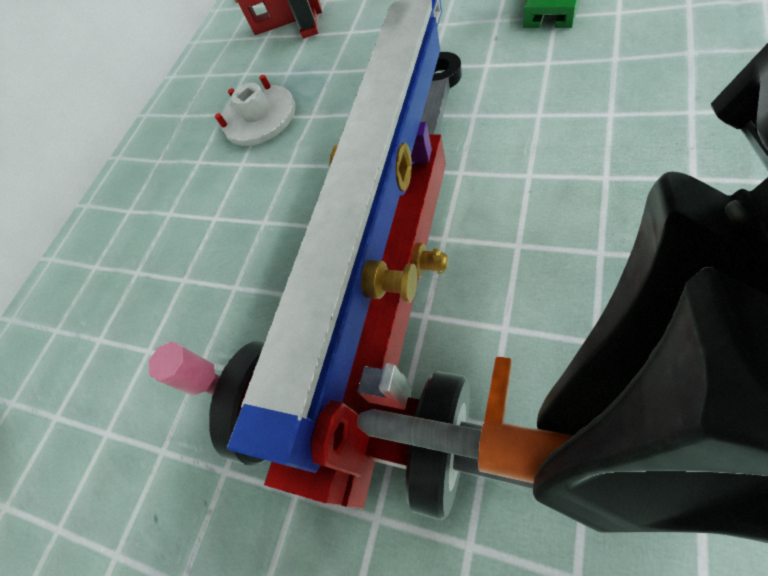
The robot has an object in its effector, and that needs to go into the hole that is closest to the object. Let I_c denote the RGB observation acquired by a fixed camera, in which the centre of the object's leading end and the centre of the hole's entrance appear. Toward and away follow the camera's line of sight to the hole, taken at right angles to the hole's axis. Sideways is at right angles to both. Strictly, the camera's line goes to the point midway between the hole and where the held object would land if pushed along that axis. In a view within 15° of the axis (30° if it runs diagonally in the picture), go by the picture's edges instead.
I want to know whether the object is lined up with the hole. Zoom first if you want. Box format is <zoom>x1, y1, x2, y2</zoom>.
<zoom>280, 310, 440, 470</zoom>
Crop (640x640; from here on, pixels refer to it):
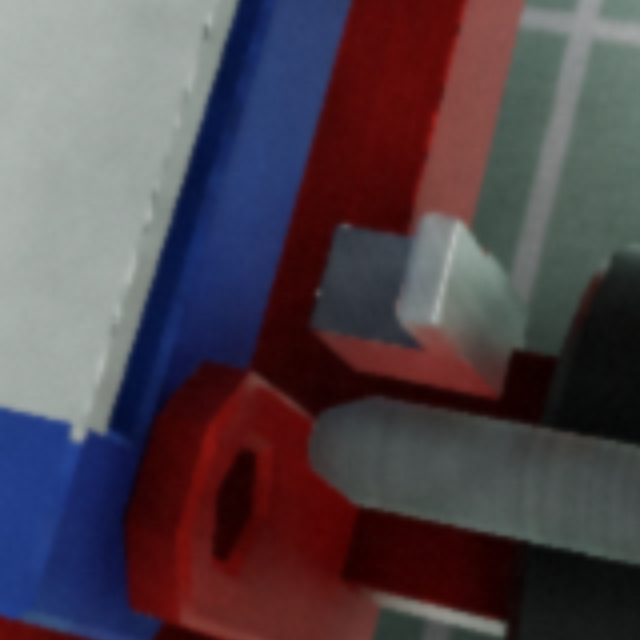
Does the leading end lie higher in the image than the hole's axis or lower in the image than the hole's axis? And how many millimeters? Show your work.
Leading end at (318, 440), hole at (243, 504)
Gap along the axis ≈ 5.5 mm
Pushed straight in, it lands at (253, 425)
Its miss has a component of 79.0 px toward the top of the picture
Scale that way ≈ 13.45 px/mm
Offset = 79.0 / 13.45 = 5.9 mm
Answer: 5.9 mm higher
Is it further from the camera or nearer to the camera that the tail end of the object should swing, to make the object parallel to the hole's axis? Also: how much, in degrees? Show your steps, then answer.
If it were straight, the object would be seen about 71° from end-on
It's seen about 69° from end-on
Its tail end leans 71 - 69 = 2° nearer to the camera, so its leading end points further from the camera
Answer: 2° further
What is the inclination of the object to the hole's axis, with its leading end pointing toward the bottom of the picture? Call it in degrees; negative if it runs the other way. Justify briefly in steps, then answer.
Leading end at (318, 440)
20 mm back along its center line: (568, 490)
If it were straight, that would be at (569, 495)
The difference has a component of 4.4 px toward the top of the picture
At about 14.23 px/mm, that's 4.4 / 14.23 = 0.3 mm
Its tail end leans asin(0.3 / 20) = 1° that way, so its leading end points toward the bottom of the picture
Answer: 1
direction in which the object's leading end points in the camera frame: [-0.94, -0.08, 0.34]
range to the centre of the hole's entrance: 14.6 cm
